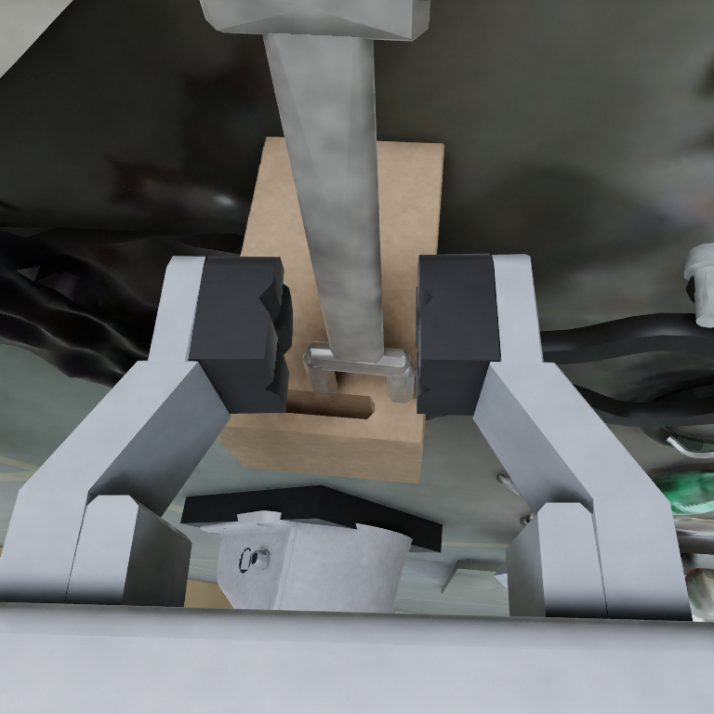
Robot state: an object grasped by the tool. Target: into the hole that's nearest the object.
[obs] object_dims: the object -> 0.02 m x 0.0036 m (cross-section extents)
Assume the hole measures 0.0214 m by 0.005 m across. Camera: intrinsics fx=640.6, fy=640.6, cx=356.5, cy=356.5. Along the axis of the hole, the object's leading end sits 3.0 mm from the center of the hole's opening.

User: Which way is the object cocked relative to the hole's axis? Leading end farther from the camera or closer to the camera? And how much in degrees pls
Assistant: 0.4° closer

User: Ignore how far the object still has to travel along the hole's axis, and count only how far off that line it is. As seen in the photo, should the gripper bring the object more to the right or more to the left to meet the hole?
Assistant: It should bring it more to the left.

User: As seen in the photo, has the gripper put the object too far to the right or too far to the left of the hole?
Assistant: It has put it too far to the right.

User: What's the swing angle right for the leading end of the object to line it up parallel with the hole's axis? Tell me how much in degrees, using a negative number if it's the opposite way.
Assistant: +0.8

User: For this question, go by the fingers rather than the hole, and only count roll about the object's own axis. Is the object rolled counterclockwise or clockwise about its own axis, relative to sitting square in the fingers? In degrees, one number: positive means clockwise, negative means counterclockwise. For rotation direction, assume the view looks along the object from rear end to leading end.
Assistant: +5.8

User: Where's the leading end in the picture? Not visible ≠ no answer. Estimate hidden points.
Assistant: (362, 392)

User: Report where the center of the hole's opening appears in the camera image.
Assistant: (322, 403)

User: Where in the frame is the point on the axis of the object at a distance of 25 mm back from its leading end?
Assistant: (355, 336)

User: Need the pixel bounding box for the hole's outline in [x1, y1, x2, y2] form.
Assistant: [268, 388, 376, 420]

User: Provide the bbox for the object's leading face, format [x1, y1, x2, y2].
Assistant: [312, 379, 412, 405]

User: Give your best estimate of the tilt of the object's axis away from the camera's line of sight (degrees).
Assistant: 21.2

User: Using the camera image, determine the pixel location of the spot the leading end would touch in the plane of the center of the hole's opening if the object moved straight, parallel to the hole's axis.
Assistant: (363, 397)

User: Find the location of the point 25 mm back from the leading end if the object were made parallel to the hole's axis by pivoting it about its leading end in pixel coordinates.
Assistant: (353, 338)
